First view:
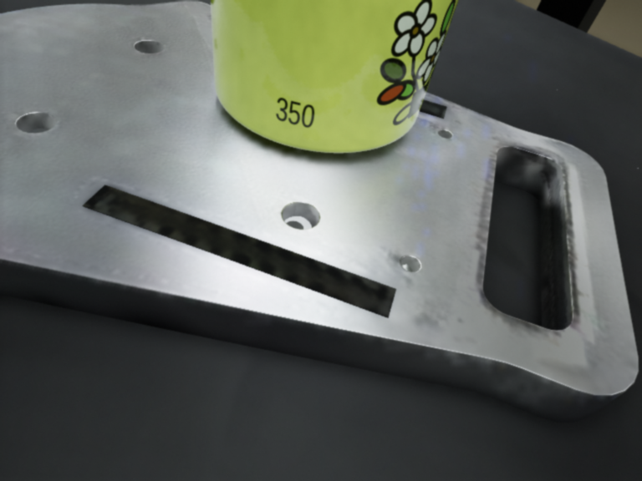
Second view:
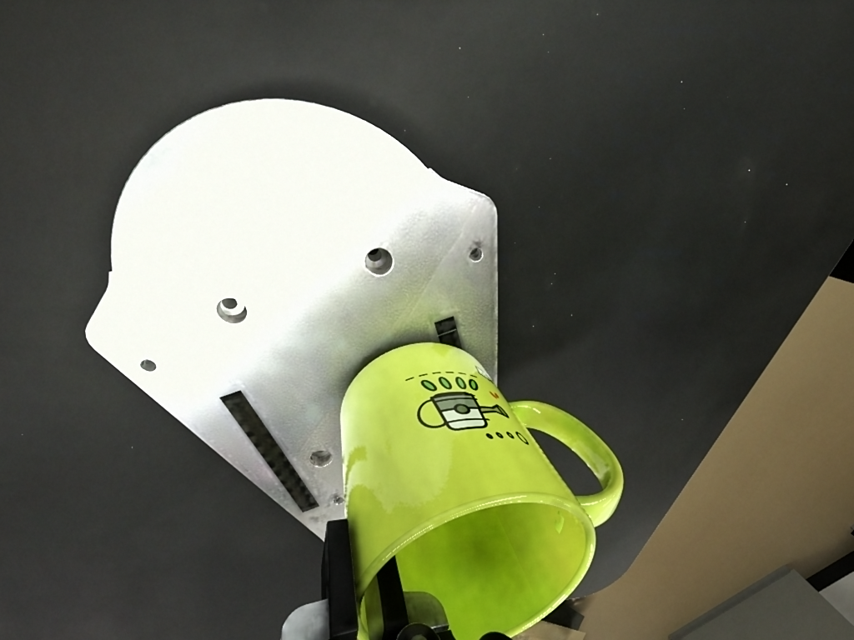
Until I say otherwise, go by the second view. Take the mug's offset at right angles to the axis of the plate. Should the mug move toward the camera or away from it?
toward
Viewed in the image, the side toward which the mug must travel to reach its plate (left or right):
Left
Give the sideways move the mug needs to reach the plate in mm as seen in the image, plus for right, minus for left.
-30.5 mm
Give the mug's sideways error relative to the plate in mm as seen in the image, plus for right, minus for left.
+30.5 mm
